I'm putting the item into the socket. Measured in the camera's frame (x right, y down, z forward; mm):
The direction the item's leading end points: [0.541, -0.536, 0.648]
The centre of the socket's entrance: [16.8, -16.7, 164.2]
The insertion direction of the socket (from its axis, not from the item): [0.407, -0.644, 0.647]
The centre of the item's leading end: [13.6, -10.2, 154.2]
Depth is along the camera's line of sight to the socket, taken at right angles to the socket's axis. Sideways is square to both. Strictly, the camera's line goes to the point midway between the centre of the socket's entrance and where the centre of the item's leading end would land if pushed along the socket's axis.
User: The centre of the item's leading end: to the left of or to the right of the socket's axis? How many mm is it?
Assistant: Right, 0.9 mm
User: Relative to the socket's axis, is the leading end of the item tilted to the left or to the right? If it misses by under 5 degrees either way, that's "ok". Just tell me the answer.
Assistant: Right
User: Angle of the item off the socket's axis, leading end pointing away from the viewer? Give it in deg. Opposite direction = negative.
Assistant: +1
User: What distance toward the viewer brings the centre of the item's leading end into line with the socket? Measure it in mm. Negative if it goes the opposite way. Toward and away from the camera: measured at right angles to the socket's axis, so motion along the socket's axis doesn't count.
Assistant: -2.9
